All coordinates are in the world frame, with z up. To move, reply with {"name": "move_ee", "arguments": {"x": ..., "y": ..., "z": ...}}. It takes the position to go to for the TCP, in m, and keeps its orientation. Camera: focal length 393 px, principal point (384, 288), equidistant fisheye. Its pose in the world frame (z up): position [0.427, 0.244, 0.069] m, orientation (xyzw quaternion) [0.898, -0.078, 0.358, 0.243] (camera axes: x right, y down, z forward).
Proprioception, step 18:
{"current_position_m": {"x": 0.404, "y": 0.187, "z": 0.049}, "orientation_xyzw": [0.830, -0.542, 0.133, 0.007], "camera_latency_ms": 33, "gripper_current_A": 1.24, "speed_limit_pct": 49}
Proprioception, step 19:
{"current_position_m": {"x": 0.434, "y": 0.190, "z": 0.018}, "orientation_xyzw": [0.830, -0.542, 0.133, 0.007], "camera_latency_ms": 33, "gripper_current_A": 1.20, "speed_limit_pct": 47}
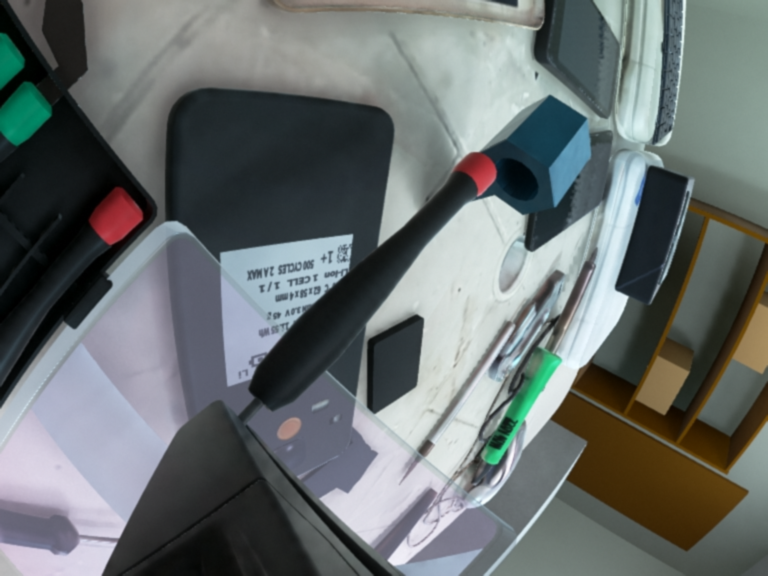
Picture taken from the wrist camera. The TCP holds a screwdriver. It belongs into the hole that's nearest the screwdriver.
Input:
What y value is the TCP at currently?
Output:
0.190

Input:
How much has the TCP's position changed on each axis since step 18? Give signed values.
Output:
{"x": 0.030, "y": 0.003, "z": -0.031}

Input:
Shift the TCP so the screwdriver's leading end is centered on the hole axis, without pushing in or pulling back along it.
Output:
{"name": "move_ee", "arguments": {"x": 0.439, "y": 0.181, "z": 0.023}}
